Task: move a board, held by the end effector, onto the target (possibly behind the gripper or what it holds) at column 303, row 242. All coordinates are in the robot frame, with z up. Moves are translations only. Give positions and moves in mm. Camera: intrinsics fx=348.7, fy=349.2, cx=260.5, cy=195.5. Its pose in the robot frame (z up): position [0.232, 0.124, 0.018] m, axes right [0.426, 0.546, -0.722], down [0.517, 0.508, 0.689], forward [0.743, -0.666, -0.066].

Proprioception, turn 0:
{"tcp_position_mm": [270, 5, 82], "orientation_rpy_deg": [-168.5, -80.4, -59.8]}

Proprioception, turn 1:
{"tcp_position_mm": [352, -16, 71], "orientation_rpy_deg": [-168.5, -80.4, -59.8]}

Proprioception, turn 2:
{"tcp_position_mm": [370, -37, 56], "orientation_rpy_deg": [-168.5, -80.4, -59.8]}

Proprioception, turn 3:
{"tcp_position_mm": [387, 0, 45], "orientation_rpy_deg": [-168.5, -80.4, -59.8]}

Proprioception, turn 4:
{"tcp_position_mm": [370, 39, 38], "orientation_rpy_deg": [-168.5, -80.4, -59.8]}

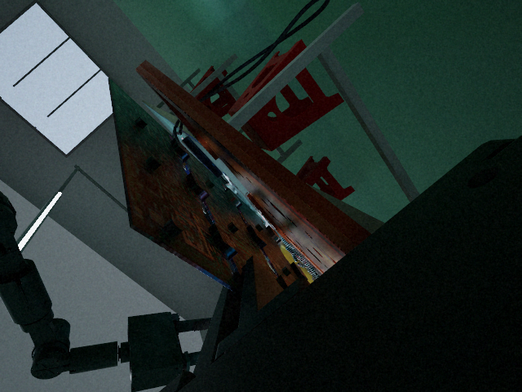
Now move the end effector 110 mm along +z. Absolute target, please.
[370, 39, 148]
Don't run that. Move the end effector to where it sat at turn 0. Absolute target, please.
[270, 5, 82]
